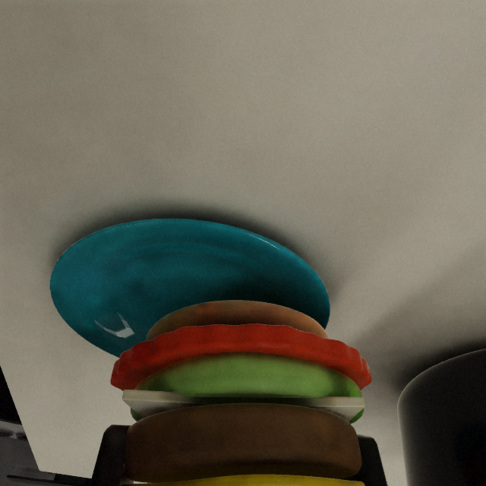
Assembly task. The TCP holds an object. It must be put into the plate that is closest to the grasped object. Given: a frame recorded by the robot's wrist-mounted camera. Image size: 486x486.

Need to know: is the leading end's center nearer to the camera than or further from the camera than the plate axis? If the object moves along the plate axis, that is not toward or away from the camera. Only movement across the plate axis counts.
nearer
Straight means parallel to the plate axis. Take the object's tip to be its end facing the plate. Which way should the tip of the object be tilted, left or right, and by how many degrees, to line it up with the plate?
Right, 5.5 degrees
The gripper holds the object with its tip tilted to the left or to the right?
The tip is tilted to the left.
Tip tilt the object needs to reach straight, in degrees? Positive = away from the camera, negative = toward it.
+5.7°
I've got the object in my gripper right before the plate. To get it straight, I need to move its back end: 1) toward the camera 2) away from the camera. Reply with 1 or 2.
1
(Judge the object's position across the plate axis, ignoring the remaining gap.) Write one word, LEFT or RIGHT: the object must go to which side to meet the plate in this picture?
LEFT
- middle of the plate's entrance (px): (195, 317)
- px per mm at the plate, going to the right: 2.7
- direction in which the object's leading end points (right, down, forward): [-0.01, -0.80, 0.59]
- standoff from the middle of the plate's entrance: 8.0 mm
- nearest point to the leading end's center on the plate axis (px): (191, 337)
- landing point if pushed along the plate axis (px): (239, 317)
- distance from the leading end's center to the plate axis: 16.4 mm
